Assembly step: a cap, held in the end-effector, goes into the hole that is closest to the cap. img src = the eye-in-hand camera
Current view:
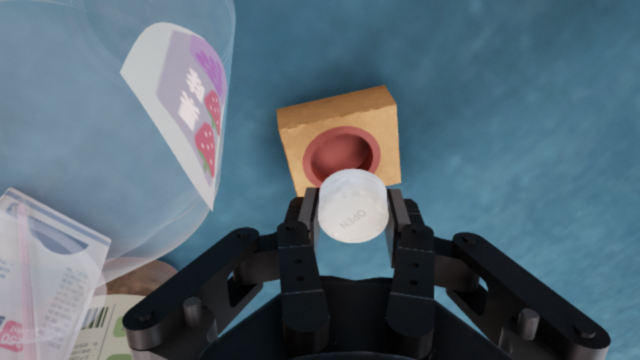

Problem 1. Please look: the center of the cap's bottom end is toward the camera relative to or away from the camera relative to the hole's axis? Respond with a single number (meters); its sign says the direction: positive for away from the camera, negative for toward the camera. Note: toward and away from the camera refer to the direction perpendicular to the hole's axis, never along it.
0.0027

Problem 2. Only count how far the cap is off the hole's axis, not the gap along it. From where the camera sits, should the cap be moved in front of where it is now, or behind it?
in front

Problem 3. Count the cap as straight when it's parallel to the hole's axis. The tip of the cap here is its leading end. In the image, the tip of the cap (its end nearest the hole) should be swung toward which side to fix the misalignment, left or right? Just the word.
left

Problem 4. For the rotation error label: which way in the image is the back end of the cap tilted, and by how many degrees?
Left, 11°

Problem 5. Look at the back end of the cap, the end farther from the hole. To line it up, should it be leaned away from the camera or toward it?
Away

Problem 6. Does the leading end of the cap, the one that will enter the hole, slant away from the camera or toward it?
away
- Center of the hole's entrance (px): (341,160)
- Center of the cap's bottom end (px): (352,196)
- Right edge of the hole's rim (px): (372,151)
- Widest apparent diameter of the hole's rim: 64 px
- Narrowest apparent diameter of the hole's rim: 51 px
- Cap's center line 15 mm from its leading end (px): (353,216)
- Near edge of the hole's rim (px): (333,135)
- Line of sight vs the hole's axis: 36 degrees
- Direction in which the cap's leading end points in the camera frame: [0.06, -0.60, 0.80]
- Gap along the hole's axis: 0.0269 m
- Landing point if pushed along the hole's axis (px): (342,164)
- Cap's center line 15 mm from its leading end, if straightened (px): (359,216)
